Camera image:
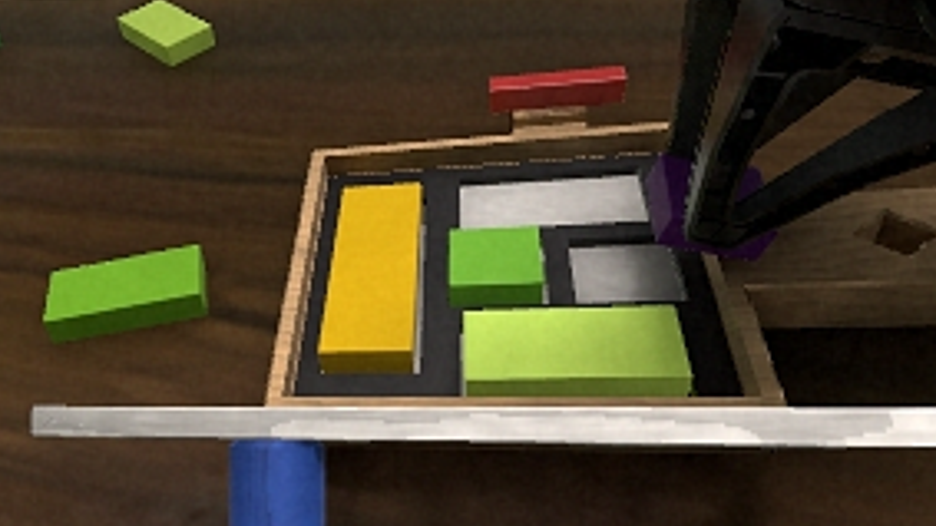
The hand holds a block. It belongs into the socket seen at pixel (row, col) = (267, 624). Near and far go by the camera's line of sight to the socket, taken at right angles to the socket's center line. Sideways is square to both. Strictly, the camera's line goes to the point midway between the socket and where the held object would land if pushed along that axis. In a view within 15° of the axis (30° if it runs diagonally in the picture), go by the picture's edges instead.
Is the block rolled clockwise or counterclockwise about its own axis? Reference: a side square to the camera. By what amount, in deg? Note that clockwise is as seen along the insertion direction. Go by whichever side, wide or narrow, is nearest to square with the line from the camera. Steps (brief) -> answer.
Across its leading end, its midline runs from (649, 212) to (747, 228)
Square to the camera, that would run from (652, 197) to (745, 243)
So it's rolled about 28° counterclockwise
=> Counterclockwise, 28°
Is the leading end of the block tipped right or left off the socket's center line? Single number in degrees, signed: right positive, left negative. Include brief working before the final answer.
Leading end at (698, 220)
10 mm back along its center line: (716, 194)
If it were straight, that would be at (704, 191)
The difference has a component of 12.0 px right
At about 4.14 px/mm, that's 12.0 / 4.14 = 2.9 mm
Its upper end leans asin(2.9 / 10) = 17° that way, so its leading end points left
=> -17
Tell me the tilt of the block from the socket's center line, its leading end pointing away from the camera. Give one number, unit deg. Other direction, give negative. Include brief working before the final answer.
Leading end at (698, 220)
10 mm back along its center line: (716, 194)
If it were straight, that would be at (704, 191)
The difference has a component of 0.6 px toward the camera
At about 2.19 px/mm, that's 0.6 / 2.19 = 0.3 mm
Its upper end leans asin(0.3 / 10) = 2° that way, so its leading end points away from the camera
=> 2
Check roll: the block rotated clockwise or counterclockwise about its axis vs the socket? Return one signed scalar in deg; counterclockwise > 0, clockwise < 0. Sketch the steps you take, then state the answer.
Across its leading end, its midline runs from (649, 212) to (747, 228)
Matched to the socket, that would run from (649, 212) to (747, 227)
So it's rolled about 1° clockwise
=> -1
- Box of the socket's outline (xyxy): [567, 234, 689, 303]
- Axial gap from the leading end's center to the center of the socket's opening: 15.8 mm
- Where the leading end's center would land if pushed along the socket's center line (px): (689, 262)
